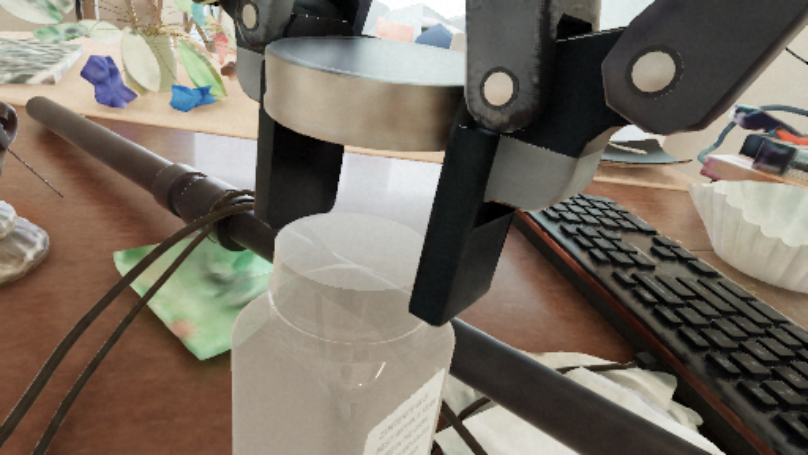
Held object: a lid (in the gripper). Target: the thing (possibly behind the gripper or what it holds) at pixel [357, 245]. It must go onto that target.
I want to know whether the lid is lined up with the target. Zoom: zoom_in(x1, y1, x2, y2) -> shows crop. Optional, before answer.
zoom_in(170, 0, 560, 390)
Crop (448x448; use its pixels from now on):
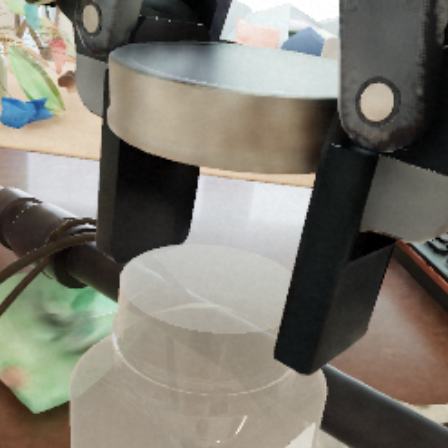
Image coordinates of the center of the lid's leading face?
(245, 129)
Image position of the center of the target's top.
(215, 282)
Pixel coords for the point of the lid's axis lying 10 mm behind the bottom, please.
(251, 67)
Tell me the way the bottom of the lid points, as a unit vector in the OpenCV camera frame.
[-0.11, 0.87, 0.48]
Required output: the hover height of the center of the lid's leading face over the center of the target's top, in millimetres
30.8
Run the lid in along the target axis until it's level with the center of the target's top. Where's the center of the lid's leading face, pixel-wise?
(223, 286)
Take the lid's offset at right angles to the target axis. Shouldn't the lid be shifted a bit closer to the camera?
No
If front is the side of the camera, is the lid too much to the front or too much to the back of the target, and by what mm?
Too much to the front, 1.2 mm.
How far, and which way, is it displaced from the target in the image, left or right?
1.7 mm right
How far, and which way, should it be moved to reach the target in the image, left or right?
1.7 mm left
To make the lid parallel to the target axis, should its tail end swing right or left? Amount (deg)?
3° right
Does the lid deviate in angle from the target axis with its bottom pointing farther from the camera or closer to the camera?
Farther
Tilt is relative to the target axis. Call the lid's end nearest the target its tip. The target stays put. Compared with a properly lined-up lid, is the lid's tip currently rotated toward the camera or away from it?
The tip is rotated 3° away from the camera.
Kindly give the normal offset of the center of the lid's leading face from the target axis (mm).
2.1
